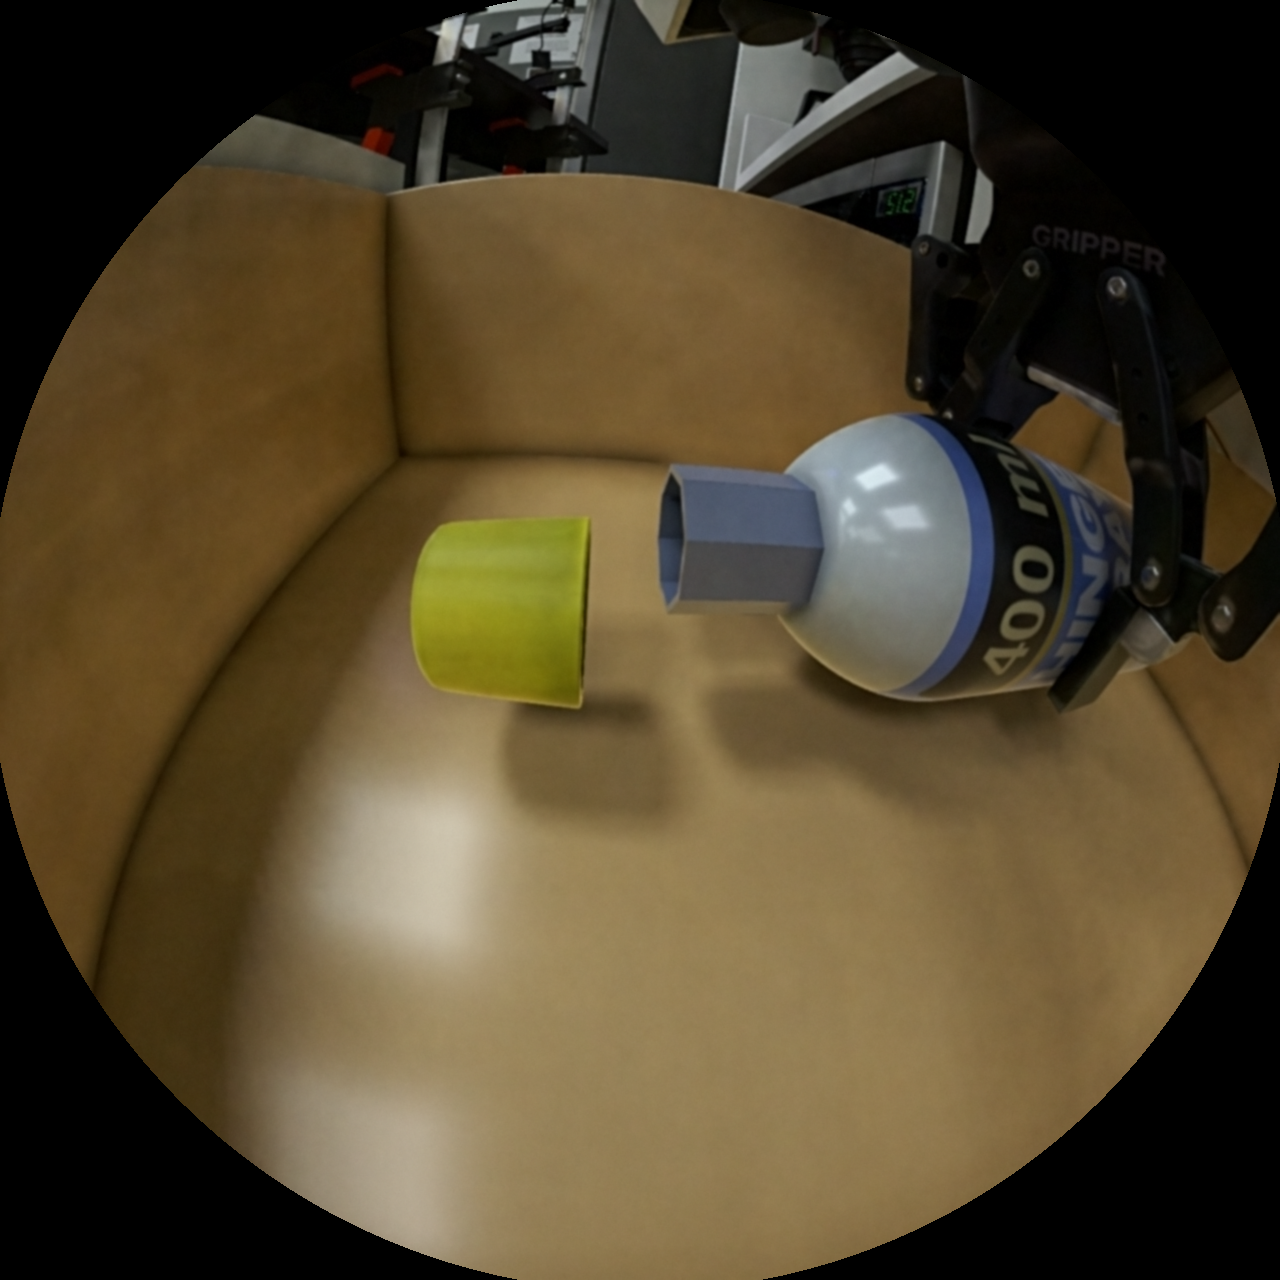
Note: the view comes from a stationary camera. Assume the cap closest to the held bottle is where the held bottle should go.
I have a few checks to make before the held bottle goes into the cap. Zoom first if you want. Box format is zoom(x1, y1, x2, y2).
zoom(430, 310, 950, 830)
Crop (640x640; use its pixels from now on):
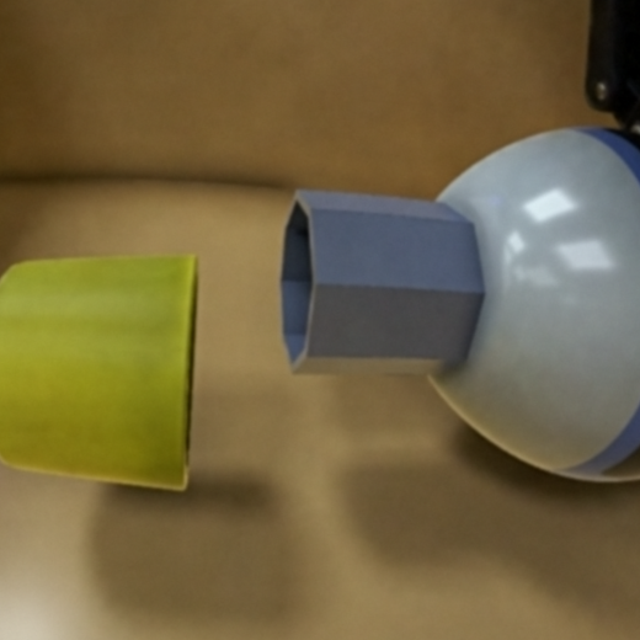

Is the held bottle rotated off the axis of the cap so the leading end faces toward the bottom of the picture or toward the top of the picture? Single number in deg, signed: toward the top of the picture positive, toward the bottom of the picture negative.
-3

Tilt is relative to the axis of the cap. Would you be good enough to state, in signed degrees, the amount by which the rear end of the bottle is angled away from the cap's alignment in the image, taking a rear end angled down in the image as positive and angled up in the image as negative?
-3°

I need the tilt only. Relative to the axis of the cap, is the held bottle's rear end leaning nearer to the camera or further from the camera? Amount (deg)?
2° further

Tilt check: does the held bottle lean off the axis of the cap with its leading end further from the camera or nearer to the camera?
nearer

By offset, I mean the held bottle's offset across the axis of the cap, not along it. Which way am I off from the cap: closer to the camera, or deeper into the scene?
Deeper into the scene.

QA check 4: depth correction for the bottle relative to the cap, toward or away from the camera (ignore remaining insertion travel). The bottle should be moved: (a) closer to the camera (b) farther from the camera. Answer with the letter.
a
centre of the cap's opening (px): (191, 372)
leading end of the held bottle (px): (294, 281)
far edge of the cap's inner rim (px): (193, 364)
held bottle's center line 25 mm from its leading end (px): (445, 289)
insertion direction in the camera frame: [-0.99, -0.05, -0.10]
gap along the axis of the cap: 14.5 mm
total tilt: 4°
